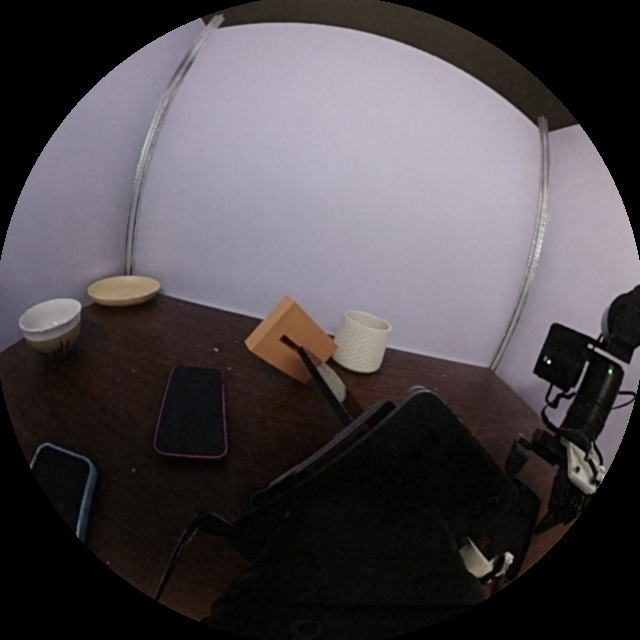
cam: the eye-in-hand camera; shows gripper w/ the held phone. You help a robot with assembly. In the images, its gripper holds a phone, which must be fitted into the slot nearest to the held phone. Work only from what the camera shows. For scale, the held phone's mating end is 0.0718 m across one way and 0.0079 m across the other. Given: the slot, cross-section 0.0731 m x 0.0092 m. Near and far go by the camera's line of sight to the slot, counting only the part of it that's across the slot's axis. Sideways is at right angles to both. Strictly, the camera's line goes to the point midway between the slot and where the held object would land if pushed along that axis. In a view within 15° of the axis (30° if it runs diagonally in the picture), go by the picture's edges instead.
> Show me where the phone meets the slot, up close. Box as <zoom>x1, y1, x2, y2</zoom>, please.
<zoom>240, 270, 410, 440</zoom>
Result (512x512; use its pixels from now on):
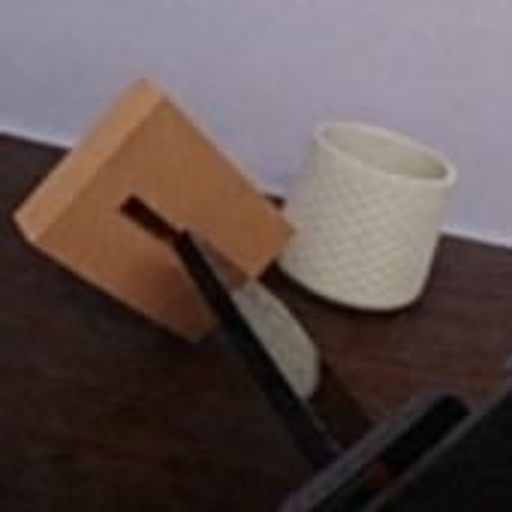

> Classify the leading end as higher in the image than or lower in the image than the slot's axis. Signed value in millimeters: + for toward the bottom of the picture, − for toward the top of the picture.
-7

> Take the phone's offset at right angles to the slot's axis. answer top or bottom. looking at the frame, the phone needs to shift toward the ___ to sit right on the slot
bottom

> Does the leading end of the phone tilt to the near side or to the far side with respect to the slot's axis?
Far side

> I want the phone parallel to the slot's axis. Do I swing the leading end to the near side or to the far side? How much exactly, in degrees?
6° to the near side

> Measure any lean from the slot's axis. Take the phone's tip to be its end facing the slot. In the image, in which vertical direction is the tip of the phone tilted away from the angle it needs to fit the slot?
Up

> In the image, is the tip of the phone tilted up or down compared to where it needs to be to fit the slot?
up
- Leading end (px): (226, 268)
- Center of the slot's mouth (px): (177, 243)
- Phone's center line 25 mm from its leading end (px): (253, 307)
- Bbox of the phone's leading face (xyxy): [174, 225, 272, 306]
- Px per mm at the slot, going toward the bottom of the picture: 2.4
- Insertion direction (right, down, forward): [-0.57, -0.41, 0.72]
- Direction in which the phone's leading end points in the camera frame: [-0.41, -0.44, 0.80]
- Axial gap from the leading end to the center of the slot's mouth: 29 mm
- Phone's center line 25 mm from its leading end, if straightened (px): (263, 304)
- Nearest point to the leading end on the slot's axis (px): (213, 279)
